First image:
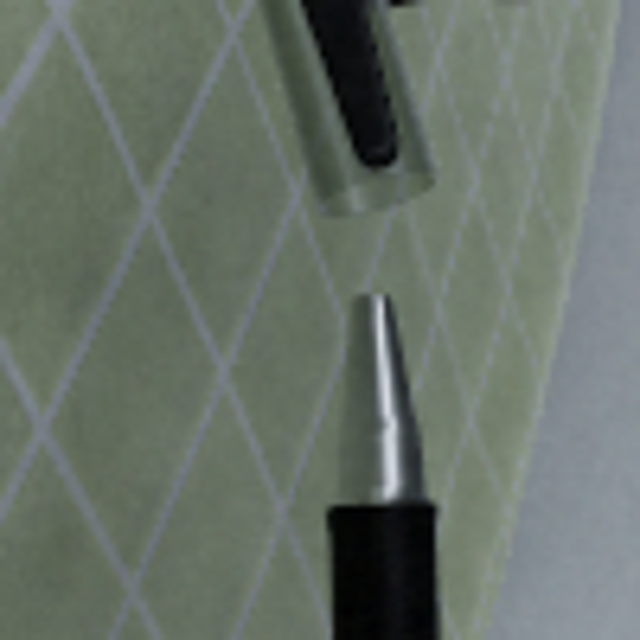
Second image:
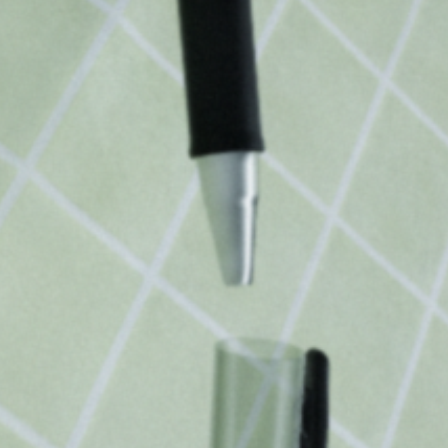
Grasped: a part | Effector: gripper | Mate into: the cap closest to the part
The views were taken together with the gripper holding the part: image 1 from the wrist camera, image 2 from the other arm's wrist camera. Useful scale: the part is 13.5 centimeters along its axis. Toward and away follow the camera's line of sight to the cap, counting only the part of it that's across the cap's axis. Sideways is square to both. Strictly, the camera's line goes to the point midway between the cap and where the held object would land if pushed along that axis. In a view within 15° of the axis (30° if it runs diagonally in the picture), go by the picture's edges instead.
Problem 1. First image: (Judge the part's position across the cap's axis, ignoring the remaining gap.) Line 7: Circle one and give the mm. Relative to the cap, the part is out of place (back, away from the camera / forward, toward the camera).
Back, away from the camera, 2 mm

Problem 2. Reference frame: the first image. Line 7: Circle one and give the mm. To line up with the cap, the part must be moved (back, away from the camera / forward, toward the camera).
Forward, toward the camera, 2 mm

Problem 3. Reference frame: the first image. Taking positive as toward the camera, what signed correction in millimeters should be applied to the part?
+2 mm

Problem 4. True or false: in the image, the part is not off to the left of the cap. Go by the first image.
False

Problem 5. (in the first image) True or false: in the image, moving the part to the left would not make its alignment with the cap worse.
False

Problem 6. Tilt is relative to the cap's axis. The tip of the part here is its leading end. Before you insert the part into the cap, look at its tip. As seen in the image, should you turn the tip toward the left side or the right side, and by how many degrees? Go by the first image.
The left side, 11 degrees

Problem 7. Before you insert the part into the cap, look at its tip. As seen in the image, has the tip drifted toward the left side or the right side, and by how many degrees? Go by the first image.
The right side, 11 degrees

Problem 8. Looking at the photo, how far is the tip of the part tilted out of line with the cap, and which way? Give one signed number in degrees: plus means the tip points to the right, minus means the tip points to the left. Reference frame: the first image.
11°

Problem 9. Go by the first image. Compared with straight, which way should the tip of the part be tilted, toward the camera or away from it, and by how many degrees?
Away from the camera, 3°

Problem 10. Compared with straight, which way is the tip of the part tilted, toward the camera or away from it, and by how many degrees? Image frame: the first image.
Toward the camera, 3°
